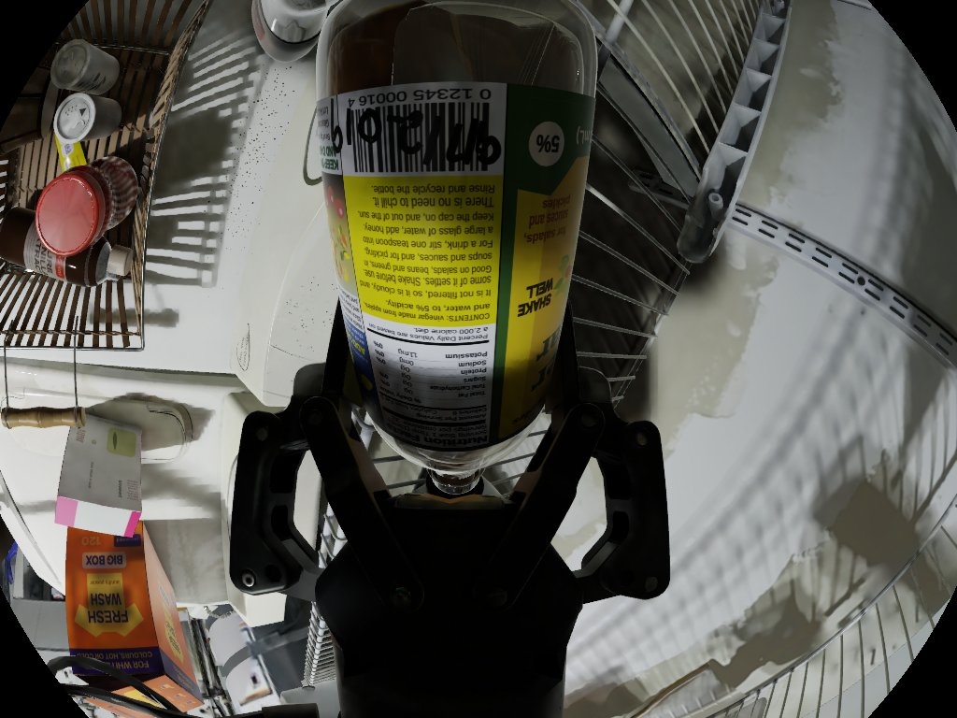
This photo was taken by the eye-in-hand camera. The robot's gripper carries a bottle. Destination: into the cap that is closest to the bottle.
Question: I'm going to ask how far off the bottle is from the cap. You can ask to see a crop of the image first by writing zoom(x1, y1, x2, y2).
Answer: zoom(360, 320, 570, 530)
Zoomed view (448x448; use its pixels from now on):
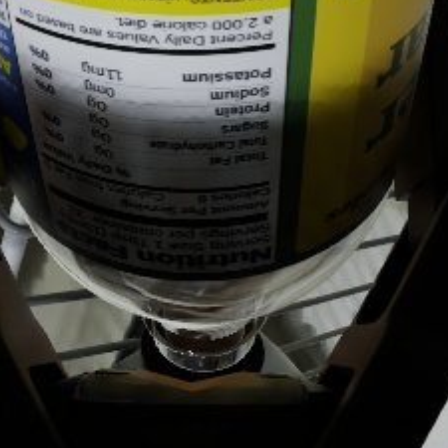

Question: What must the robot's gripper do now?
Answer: Swing the bottle's tail end 5.9° right and 6.5° to the far side, pivoting on its leading end. Shift the bottle 2.1 mm to the near side. Then slide it straight in.
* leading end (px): [204, 329]
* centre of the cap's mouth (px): [203, 346]
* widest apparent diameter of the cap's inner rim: 113 px
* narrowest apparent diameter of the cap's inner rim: 88 px
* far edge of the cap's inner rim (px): [210, 304]
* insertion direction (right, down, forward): [-0.15, 0.82, 0.55]
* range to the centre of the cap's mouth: 19.0 cm
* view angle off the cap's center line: 37.2°
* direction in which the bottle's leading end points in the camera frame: [-0.04, 0.77, 0.63]
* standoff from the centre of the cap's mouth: 4.1 mm
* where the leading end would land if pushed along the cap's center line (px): [202, 339]
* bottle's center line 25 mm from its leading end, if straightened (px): [217, 259]
